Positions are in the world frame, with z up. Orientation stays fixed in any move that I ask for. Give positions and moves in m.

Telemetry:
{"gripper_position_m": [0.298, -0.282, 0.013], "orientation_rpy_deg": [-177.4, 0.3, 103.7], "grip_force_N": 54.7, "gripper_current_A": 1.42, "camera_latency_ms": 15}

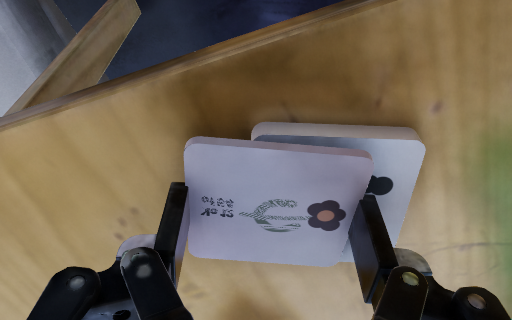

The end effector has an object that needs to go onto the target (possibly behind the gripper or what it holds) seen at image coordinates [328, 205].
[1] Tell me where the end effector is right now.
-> [0.298, -0.282, 0.013]
